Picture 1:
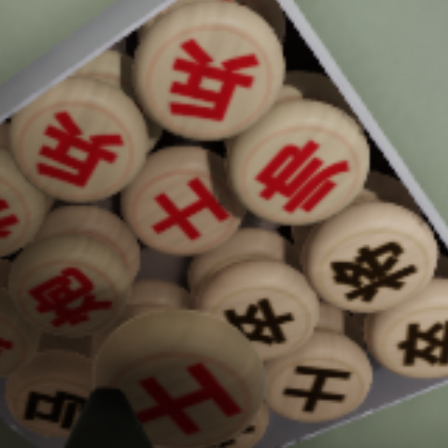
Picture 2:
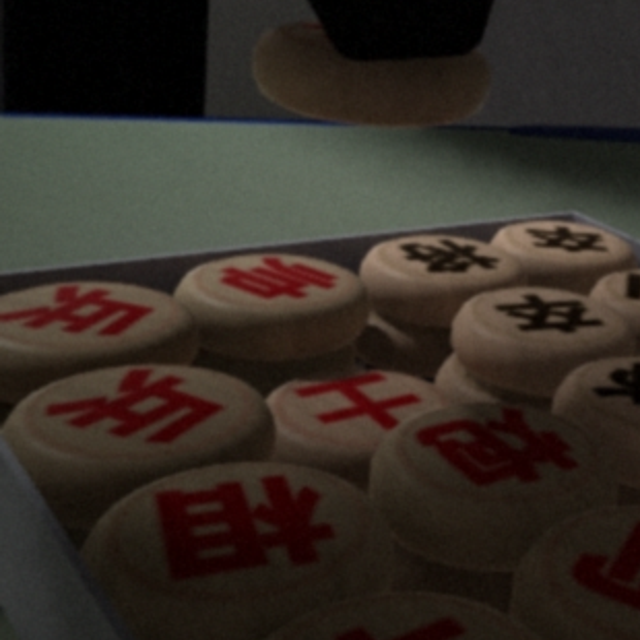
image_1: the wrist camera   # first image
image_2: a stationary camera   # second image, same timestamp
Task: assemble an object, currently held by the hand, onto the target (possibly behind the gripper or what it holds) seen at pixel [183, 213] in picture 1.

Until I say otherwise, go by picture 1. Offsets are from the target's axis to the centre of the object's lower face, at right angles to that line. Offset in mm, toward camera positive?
2 mm

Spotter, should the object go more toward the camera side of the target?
No

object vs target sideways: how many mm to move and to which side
2 mm, right

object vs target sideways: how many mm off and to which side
2 mm, left

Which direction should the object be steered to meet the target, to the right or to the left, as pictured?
It should be steered to the right.
